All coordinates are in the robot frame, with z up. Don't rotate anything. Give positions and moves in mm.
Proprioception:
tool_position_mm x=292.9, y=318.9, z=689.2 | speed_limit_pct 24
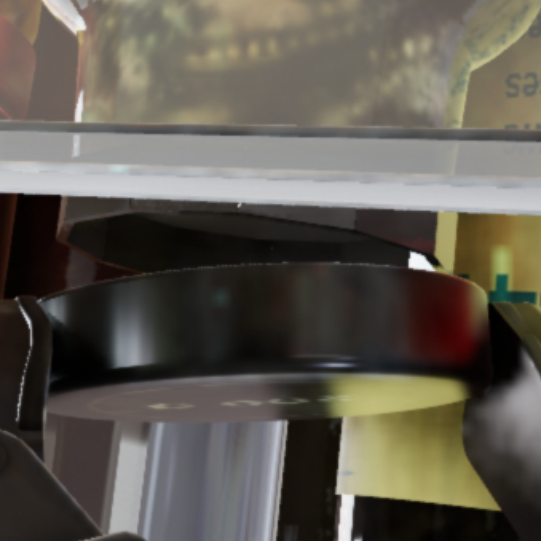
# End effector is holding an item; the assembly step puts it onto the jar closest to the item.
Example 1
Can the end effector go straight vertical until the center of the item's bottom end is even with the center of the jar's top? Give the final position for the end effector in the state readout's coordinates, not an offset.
x=292.9, y=318.9, z=681.8
